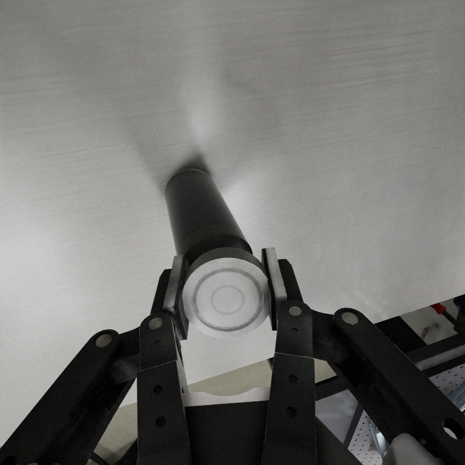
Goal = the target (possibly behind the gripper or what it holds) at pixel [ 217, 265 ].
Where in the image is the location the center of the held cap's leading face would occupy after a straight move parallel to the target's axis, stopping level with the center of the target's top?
(218, 262)

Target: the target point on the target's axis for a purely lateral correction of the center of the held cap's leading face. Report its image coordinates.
(226, 288)

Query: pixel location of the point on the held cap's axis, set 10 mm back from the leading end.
(227, 297)

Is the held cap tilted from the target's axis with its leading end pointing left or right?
Right

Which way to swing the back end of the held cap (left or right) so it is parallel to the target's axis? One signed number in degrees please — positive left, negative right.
-9.2

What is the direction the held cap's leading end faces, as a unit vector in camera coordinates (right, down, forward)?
[-0.03, -0.31, 0.95]

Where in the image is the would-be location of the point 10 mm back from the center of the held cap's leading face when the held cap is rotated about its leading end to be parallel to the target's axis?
(232, 301)

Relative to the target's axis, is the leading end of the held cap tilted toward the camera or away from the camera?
Away

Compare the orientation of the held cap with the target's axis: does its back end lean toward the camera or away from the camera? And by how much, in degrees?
Toward, 19.8°

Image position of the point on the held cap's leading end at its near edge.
(215, 248)

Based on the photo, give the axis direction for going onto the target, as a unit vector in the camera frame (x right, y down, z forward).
[-0.28, -0.55, 0.79]

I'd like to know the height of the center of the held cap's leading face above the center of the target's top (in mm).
18.0 mm

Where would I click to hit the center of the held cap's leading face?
(227, 286)

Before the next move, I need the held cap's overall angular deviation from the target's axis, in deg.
21.7°
